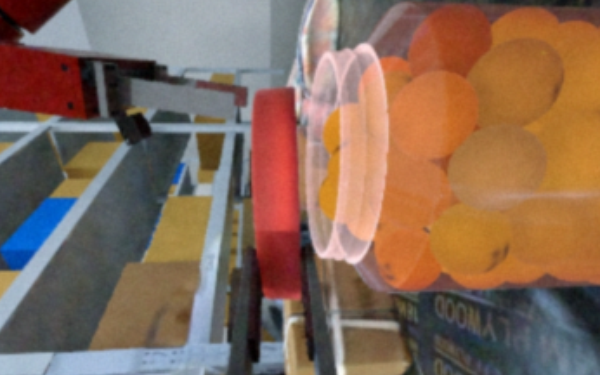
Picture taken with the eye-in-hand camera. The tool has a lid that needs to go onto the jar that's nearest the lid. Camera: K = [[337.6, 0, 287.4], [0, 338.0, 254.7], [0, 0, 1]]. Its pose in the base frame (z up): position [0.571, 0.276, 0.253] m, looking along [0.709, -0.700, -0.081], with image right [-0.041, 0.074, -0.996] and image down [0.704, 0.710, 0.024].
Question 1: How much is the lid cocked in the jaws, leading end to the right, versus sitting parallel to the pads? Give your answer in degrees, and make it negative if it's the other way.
89
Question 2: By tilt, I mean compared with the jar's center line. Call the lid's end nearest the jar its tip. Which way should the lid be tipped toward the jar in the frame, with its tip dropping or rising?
dropping
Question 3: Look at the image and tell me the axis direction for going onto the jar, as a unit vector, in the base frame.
[0.00, 0.00, -1.00]
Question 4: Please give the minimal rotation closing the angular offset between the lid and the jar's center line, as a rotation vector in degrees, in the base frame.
[-3, -4, 0]
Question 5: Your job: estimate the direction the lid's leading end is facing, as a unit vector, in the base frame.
[-0.07, 0.06, -1.00]
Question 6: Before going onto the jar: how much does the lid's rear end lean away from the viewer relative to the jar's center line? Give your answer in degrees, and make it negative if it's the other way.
5
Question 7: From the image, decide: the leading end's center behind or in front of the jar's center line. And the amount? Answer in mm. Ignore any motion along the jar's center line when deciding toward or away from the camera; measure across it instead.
Can't tell exactly from this view: somewhere between 15.0 mm in front and 10.0 mm behind. I'd look again from closer, or from another side.
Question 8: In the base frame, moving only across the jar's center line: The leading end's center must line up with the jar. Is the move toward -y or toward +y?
-y
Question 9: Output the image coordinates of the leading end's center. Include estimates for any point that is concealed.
[296, 198]
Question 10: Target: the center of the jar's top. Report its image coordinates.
[319, 162]
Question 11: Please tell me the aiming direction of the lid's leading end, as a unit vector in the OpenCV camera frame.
[1.00, -0.03, -0.01]
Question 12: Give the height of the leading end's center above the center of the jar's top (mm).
15.0
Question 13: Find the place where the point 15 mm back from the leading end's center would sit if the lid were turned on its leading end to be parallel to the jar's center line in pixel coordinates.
[273, 198]
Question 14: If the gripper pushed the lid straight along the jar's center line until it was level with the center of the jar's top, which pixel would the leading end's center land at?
[320, 198]
